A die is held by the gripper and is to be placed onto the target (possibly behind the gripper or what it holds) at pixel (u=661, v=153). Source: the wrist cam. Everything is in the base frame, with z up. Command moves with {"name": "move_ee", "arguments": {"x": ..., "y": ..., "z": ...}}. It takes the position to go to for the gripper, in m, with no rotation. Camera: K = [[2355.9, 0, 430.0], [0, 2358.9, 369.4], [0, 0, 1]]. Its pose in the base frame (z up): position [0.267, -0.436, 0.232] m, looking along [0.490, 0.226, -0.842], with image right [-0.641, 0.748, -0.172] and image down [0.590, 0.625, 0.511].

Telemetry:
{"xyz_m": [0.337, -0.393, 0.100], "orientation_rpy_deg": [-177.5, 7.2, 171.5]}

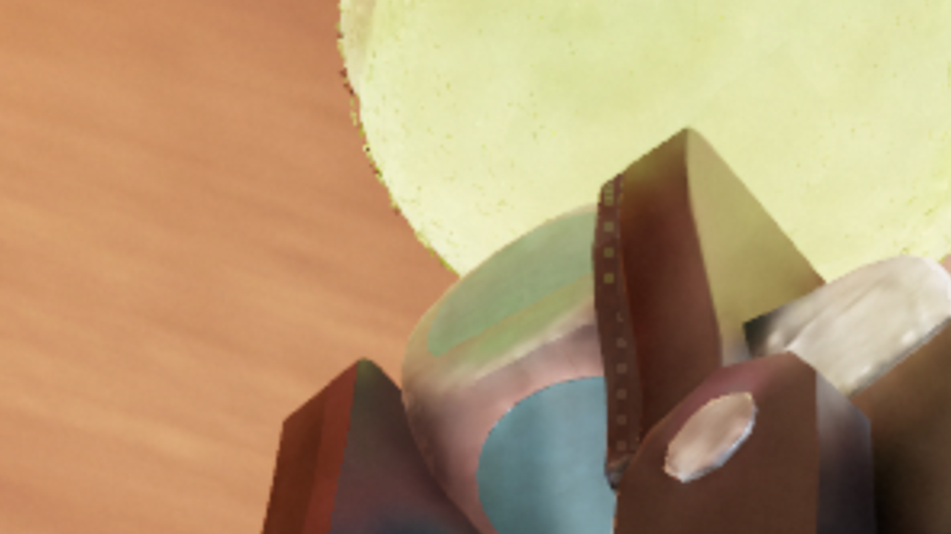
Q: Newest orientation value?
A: [-177.5, 7.2, 171.5]
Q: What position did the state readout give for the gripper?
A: [0.337, -0.393, 0.100]
